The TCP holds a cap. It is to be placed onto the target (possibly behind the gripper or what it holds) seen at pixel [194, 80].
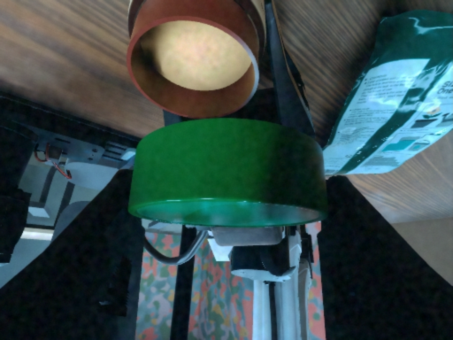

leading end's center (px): (228,165)
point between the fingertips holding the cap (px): (229,183)
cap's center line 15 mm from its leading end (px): (228,203)
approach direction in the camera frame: [0.03, -0.92, 0.39]
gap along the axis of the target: 42.6 mm
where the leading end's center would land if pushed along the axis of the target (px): (231,80)
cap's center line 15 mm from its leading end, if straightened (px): (227,203)
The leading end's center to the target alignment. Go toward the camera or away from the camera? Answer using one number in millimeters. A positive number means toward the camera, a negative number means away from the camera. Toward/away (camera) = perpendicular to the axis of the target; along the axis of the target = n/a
-2.3
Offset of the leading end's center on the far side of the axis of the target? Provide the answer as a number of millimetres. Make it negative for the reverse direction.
-2.3
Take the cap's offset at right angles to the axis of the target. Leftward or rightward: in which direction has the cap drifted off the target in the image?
Rightward
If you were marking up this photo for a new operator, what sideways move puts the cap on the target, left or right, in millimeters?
Left, 16.8 mm
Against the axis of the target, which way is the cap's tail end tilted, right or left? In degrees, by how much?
1° right
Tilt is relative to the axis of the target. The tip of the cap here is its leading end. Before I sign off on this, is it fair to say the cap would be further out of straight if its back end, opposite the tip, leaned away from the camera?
Yes
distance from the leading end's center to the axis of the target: 16.9 mm
